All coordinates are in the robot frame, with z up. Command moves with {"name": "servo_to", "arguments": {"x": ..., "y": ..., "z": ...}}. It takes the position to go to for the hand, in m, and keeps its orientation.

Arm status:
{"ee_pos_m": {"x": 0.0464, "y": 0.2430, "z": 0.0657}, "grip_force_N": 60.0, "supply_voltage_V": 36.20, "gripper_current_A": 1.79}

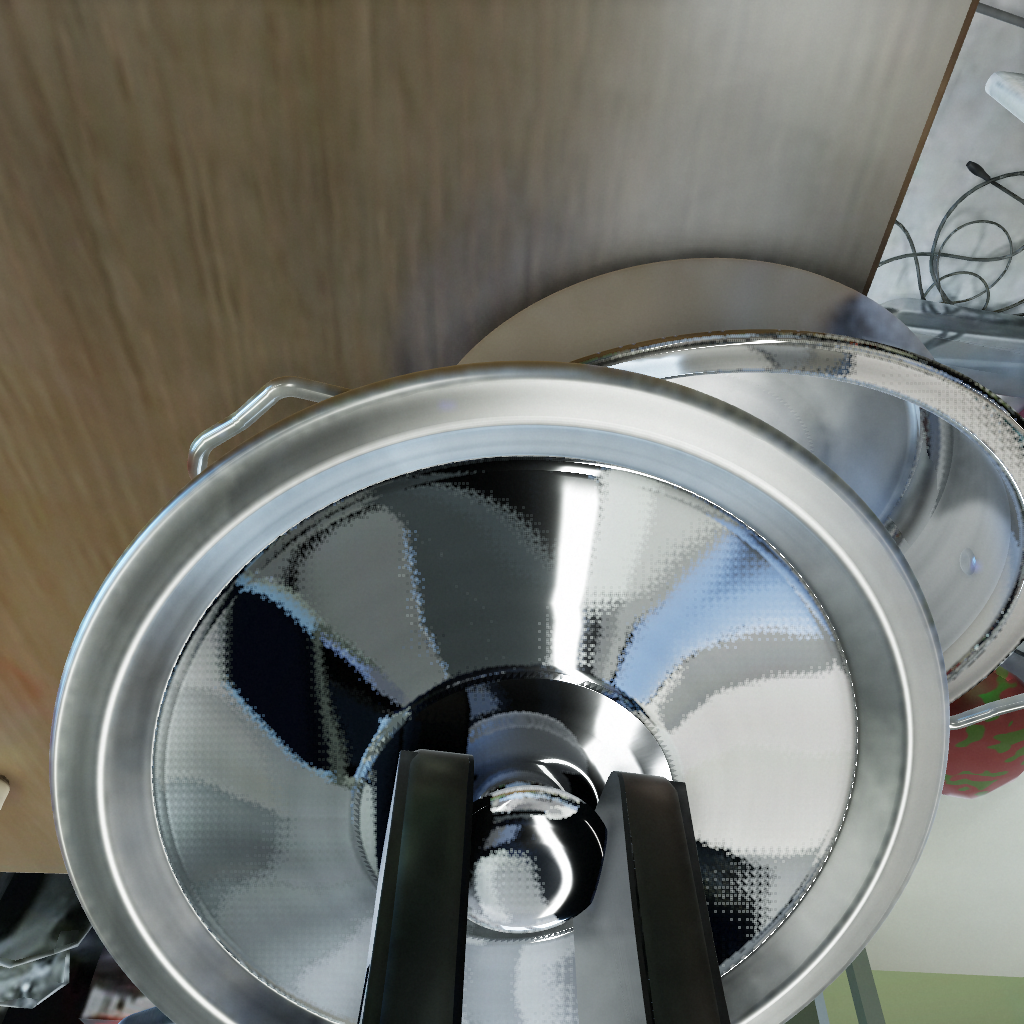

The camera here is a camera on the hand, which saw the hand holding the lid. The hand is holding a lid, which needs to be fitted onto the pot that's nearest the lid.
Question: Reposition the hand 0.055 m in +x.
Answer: {"name": "servo_to", "arguments": {"x": 0.1014, "y": 0.2430, "z": 0.0657}}
